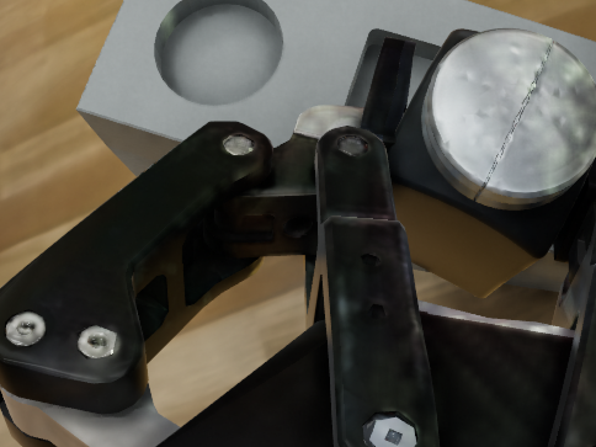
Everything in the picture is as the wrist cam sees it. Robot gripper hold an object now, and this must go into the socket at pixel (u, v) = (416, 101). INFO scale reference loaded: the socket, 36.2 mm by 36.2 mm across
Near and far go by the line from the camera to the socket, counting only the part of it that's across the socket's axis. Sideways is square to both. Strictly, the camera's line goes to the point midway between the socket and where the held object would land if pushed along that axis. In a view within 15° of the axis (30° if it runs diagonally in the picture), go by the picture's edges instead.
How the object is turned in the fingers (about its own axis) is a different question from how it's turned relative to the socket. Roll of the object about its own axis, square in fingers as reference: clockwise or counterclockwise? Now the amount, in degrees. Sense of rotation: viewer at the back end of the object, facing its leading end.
Clockwise, 16°
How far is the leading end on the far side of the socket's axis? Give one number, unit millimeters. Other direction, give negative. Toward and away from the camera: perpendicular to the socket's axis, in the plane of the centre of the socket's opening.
-25
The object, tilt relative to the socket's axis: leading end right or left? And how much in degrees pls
Right, 1°
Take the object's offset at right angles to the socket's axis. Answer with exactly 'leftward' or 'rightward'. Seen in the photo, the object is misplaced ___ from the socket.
rightward
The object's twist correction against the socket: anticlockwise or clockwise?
The twist correction is anticlockwise.
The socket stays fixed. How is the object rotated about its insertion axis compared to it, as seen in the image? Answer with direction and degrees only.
clockwise 11 degrees
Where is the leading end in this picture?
(451, 207)
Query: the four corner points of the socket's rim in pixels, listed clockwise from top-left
(370, 25), (495, 63), (464, 183), (331, 143)
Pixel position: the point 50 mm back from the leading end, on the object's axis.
(492, 142)
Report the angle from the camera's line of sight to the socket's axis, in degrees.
22°
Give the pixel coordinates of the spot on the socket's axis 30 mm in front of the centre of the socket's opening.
(431, 56)
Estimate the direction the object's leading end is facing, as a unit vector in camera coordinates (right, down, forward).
[-0.09, 0.29, 0.95]
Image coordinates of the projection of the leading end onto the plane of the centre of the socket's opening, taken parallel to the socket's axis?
(445, 214)
